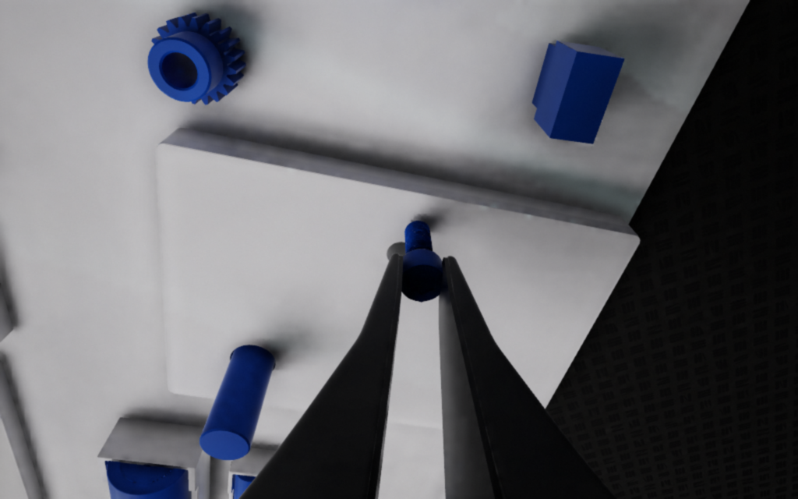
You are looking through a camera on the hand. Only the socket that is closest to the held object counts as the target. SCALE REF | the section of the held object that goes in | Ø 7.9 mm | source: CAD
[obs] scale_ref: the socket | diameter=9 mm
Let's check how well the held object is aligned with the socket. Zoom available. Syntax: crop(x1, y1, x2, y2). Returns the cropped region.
crop(340, 180, 500, 340)
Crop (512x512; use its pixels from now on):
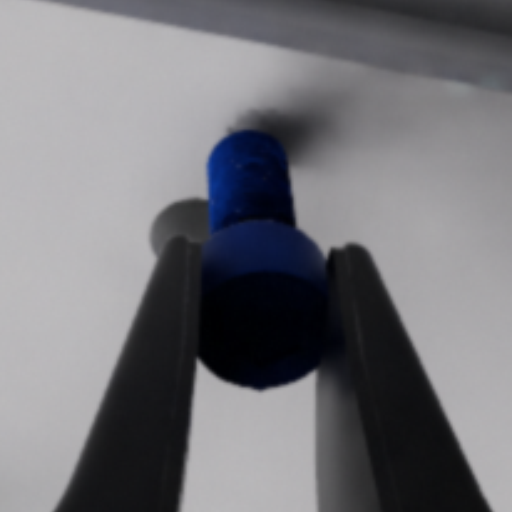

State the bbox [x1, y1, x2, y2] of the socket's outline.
[151, 199, 238, 274]

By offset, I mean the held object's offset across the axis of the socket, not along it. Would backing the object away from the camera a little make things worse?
No

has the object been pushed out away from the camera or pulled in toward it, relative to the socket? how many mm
pulled in toward the camera, 9.4 mm

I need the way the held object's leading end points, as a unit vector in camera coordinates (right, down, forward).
[-0.02, -0.54, 0.84]

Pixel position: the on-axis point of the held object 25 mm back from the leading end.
(261, 312)

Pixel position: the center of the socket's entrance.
(195, 237)

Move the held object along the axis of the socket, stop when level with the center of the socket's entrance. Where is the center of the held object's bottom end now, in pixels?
(246, 154)

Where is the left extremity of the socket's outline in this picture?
(150, 240)

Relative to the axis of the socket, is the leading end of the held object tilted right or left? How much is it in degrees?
0°

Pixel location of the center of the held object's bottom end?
(247, 162)

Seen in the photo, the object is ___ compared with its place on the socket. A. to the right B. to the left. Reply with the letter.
A
